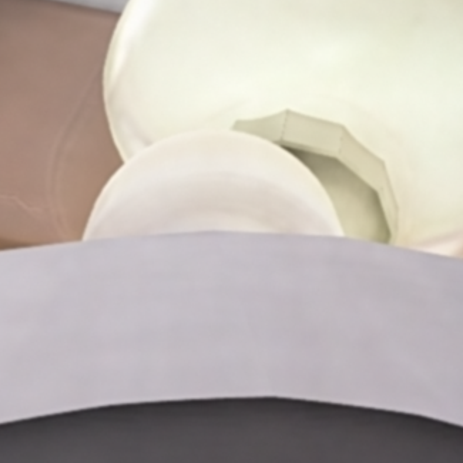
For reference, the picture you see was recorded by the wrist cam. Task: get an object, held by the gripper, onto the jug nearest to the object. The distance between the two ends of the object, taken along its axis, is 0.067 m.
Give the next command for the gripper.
Tilt the object's rear end 6° left and 21° farther from the camera, pivoting on its leading end. Shift the object 15.7 mm right. Then slide it straight on.
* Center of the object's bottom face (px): (213, 253)
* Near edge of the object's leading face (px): (235, 129)
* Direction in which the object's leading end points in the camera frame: [0.01, -0.27, 0.96]
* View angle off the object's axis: 18°
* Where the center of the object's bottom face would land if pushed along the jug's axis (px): (224, 217)
